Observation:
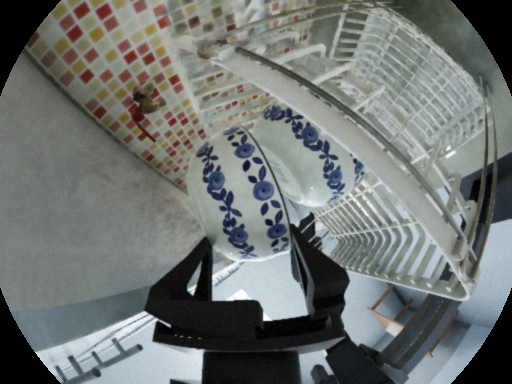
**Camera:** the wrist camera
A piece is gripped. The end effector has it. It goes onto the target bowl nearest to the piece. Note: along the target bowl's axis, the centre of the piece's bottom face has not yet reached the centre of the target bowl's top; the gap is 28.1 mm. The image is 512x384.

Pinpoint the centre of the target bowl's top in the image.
[276, 174]

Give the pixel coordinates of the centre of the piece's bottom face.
[258, 189]

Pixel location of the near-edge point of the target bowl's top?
[287, 165]

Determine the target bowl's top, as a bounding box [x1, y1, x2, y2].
[252, 142, 304, 204]

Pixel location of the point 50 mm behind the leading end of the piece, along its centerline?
[217, 206]

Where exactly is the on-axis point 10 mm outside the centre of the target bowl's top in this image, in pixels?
[270, 179]

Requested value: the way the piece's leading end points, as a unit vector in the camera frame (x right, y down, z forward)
[0.91, -0.37, 0.18]

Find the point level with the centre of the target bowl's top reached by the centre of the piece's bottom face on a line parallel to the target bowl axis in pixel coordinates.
[277, 174]

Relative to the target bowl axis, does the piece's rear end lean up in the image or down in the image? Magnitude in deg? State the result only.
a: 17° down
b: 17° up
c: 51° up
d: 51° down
b

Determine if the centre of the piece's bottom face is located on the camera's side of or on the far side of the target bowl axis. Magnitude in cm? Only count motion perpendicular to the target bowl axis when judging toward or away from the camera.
Hard to tell from this view: somewhere between 1.30 cm to the camera's side and 0.50 cm to the far side. A closer look or another angle would help.

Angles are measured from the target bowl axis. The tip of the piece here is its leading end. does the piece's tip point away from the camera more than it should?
yes
